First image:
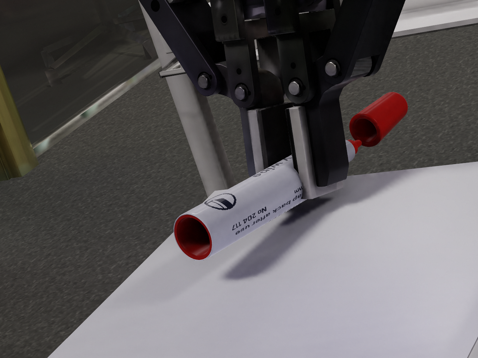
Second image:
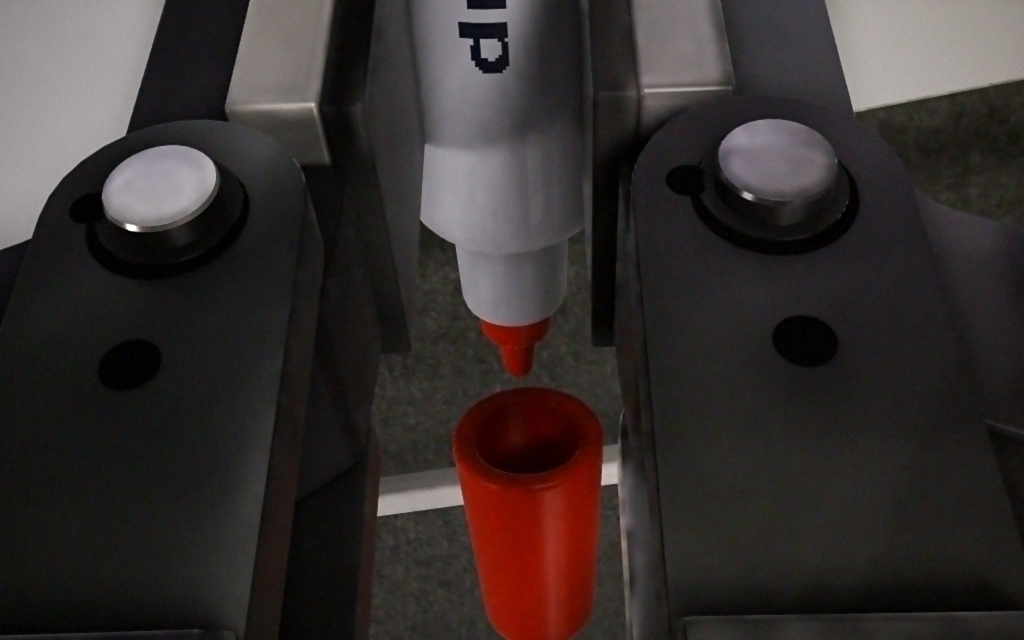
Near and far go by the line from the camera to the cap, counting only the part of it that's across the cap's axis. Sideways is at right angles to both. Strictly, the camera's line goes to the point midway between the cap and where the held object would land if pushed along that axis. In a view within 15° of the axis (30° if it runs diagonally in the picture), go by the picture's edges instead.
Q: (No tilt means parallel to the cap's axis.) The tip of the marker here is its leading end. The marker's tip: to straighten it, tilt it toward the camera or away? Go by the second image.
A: Toward, by 7.3°.
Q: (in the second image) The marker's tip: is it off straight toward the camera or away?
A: Away, by 7.3°.
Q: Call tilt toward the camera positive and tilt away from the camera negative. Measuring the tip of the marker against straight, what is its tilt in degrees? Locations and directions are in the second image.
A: -7.3°
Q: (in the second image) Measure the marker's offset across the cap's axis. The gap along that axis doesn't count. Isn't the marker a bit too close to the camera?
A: No
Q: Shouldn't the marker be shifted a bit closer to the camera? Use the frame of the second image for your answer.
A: Yes
